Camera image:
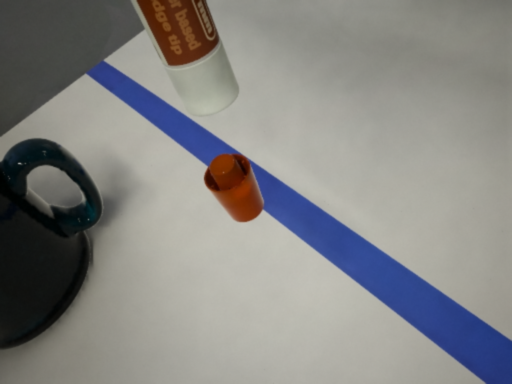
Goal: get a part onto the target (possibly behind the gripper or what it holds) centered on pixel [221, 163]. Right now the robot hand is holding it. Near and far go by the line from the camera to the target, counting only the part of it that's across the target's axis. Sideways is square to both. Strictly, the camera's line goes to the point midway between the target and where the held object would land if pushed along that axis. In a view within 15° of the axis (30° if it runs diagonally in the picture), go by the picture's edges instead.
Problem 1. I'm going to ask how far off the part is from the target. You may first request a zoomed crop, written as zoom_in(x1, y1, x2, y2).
zoom_in(90, 0, 330, 240)
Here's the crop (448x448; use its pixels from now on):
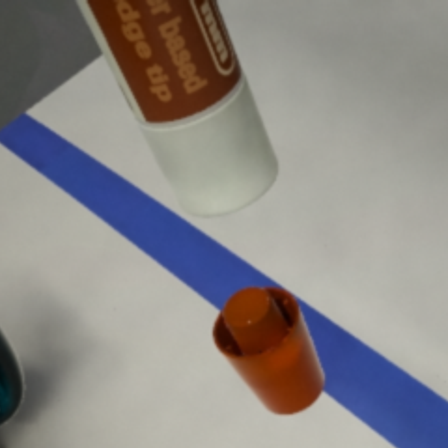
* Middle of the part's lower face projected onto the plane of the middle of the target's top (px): (285, 299)
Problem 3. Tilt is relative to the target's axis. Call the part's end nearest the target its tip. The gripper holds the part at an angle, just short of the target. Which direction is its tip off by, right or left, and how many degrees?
Left, 2.4 degrees
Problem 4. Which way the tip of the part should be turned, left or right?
It should be turned to the right.
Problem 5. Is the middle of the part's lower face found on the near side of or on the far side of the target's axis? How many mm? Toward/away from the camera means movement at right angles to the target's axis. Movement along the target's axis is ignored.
4 mm to the near side
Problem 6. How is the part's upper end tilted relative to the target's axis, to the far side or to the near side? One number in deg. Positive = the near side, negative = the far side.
-4.0
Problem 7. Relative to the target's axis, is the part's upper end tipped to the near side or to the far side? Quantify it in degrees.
4.0° to the far side
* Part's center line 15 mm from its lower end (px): (192, 101)
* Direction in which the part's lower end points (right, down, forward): [0.28, 0.65, 0.71]
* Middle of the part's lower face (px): (227, 182)
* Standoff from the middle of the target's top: 30 mm
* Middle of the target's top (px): (245, 304)
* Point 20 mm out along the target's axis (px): (204, 231)
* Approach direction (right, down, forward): [0.29, 0.58, 0.76]
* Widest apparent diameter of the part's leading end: 108 px
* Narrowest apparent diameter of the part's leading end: 59 px
